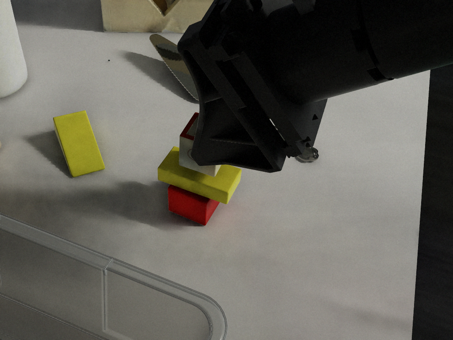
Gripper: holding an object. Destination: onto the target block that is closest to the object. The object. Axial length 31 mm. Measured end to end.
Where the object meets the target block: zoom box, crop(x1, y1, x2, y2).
crop(130, 80, 300, 250)
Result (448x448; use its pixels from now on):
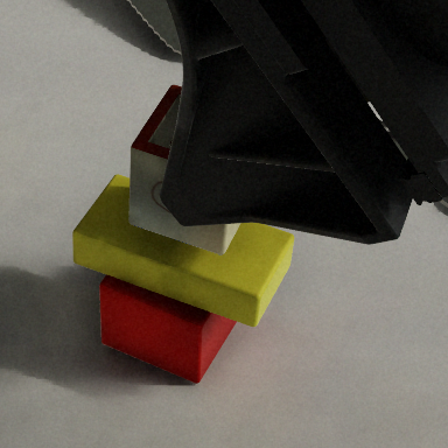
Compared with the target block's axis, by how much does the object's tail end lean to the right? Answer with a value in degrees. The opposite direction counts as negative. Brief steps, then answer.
Bottom at (194, 207)
10 mm back along its center line: (196, 183)
If it were straight, that would be at (196, 183)
The difference has a component of 0.7 px to the right
At about 3.49 px/mm, that's 0.7 / 3.49 = 0.2 mm
Its tail end leans asin(0.2 / 10) = 1° that way, so its bottom points to the left
Answer: 1
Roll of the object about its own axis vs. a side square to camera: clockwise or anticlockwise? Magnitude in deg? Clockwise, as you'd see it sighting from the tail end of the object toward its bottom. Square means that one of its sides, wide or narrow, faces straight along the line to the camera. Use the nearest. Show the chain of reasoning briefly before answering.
Across its bottom, its midline runs from (147, 192) to (241, 223)
Square to the camera, that would run from (143, 202) to (245, 212)
So it's rolled about 18° clockwise
Answer: 18° clockwise
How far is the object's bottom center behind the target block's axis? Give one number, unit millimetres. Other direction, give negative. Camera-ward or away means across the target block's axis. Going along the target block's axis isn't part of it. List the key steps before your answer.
Bottom at (194, 207), target block at (185, 232)
Gap along the axis ≈ 9.2 mm
Pushed straight on, it lands at (193, 229)
Its miss has a component of 2.9 px away from the viewer
Scale that way ≈ 2.43 px/mm
Offset = 2.9 / 2.43 = 1.2 mm
Answer: 1.2
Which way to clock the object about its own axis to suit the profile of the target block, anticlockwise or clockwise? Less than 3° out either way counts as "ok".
ok
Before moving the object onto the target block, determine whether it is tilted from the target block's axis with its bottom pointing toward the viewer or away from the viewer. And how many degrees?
0°
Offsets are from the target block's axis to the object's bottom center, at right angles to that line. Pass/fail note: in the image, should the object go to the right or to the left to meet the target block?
To the left
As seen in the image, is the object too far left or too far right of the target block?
Too far right
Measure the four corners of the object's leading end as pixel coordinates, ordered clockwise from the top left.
(167, 160), (259, 190), (223, 257), (127, 225)
